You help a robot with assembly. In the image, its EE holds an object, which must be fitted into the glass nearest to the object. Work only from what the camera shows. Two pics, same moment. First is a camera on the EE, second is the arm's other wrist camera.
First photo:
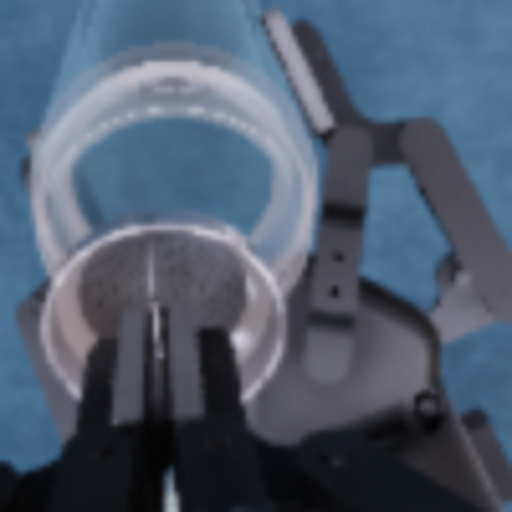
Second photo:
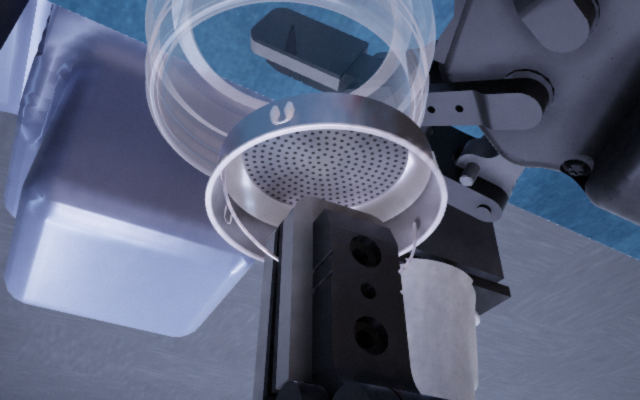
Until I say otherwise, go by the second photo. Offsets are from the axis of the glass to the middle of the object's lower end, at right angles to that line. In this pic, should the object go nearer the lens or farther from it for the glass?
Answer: Nearer
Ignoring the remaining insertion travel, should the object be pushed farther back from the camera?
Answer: No.
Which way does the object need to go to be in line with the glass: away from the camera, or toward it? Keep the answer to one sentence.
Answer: It needs to go toward the camera.
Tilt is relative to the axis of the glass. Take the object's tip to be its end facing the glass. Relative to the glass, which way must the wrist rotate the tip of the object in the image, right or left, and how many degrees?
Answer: Right, 1.6 degrees
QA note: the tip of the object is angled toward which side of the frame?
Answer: Left
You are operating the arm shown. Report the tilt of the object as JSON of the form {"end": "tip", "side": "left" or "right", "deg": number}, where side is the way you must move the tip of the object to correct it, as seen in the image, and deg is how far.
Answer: {"end": "tip", "side": "right", "deg": 1.6}
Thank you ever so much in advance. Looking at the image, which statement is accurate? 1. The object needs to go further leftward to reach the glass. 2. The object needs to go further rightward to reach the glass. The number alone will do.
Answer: 1
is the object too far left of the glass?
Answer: no
